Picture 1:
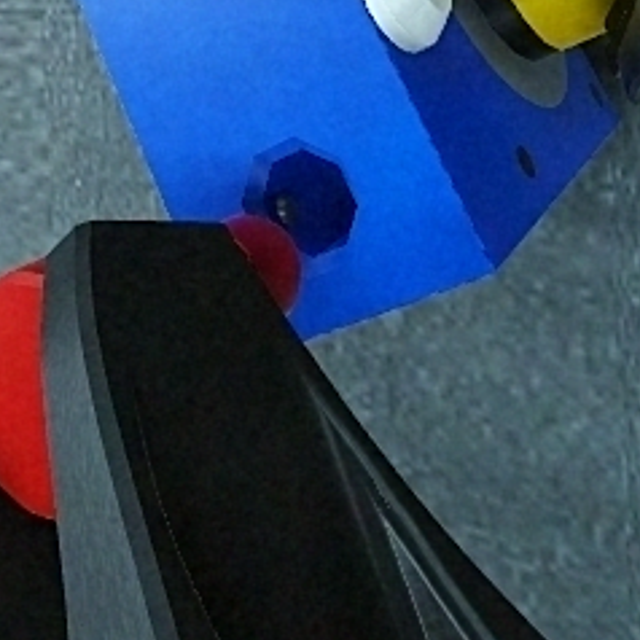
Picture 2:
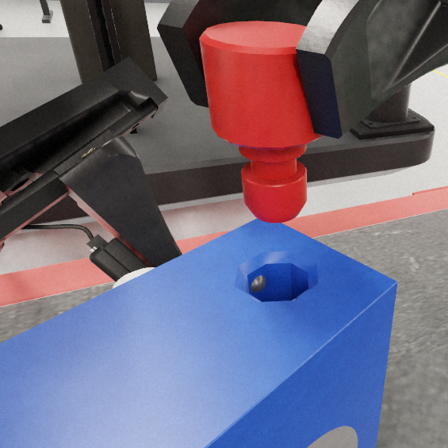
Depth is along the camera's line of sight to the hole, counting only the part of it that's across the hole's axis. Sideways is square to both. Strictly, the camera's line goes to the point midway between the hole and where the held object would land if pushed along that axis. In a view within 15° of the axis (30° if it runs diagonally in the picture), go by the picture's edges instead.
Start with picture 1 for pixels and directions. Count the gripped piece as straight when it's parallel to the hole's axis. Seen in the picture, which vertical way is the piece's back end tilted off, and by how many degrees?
Up, 2.2°

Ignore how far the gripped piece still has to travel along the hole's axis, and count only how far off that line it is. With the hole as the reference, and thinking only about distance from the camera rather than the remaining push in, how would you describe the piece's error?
Closer to the camera than the target

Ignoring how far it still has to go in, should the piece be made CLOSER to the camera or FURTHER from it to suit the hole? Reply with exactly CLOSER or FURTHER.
FURTHER

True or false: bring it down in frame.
False

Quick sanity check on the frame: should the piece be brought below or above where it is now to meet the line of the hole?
Above
